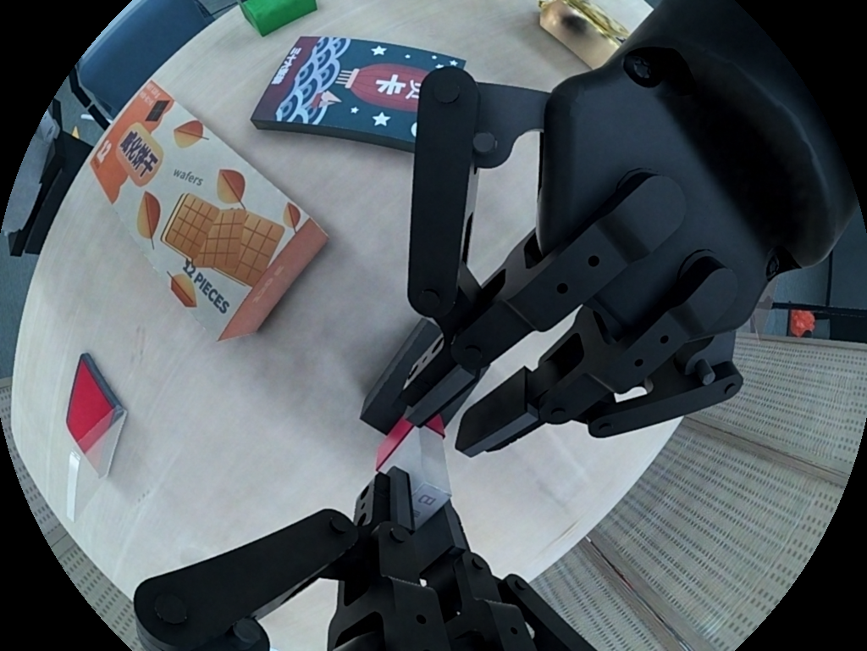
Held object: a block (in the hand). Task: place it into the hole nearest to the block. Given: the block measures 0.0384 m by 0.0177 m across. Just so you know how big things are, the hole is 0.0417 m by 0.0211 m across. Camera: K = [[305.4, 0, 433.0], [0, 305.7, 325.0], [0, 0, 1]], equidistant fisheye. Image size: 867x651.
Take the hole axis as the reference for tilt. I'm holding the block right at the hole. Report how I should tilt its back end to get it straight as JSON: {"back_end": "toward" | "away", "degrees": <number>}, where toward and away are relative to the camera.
{"back_end": "toward", "degrees": 6}
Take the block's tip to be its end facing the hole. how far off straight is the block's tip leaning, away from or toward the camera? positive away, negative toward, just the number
-6°
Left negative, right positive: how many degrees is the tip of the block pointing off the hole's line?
3°
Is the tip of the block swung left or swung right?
It's swung right.
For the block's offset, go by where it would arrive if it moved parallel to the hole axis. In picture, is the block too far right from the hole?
No
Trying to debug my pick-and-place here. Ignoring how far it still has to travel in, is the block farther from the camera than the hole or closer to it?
Farther
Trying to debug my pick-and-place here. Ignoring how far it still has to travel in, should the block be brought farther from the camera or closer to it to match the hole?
Closer
